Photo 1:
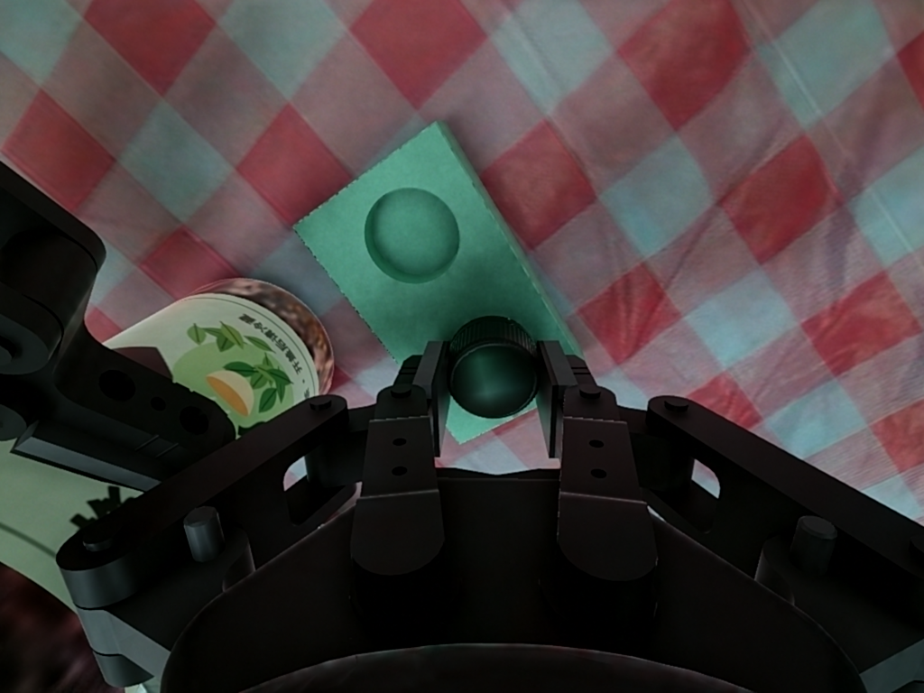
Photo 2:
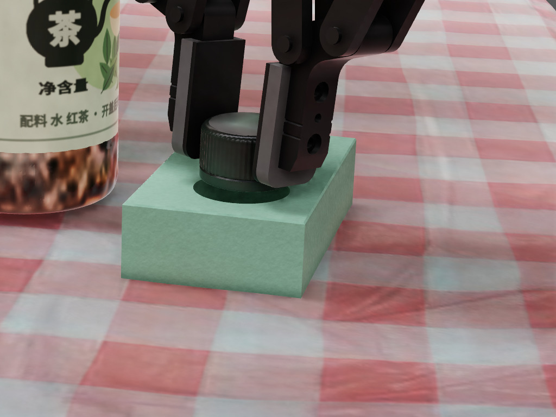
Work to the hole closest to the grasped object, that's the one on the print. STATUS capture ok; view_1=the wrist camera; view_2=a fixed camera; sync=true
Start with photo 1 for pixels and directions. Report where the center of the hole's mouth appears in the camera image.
[492, 356]
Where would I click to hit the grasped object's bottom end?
[493, 356]
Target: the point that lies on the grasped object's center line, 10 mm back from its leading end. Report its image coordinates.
[493, 370]
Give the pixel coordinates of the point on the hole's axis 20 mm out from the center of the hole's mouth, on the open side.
[491, 384]
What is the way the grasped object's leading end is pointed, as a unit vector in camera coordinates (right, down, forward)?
[0.05, -0.45, 0.89]
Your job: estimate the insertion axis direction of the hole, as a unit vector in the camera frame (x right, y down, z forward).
[0.07, -0.43, 0.90]
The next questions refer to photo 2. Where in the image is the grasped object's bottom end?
[246, 177]
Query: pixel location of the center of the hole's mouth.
[241, 188]
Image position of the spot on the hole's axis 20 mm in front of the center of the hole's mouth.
[244, 127]
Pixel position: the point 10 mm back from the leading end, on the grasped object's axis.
[247, 146]
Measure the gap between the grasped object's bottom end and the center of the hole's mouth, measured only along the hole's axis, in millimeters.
3.6 mm
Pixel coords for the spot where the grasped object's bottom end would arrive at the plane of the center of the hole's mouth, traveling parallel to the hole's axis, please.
[245, 187]
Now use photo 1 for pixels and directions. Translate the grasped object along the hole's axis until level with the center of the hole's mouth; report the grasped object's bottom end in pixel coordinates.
[493, 351]
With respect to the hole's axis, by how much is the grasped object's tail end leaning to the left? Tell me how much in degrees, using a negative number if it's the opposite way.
-1
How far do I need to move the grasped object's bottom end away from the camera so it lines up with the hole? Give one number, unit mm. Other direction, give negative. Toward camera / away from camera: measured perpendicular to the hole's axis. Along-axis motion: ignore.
1.7
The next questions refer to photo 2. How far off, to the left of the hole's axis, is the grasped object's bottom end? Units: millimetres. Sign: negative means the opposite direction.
-1.3
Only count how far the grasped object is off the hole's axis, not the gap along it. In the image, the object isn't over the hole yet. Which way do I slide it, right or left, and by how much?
Left, 1.3 mm
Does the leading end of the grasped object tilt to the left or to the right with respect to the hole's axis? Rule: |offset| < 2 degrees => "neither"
neither
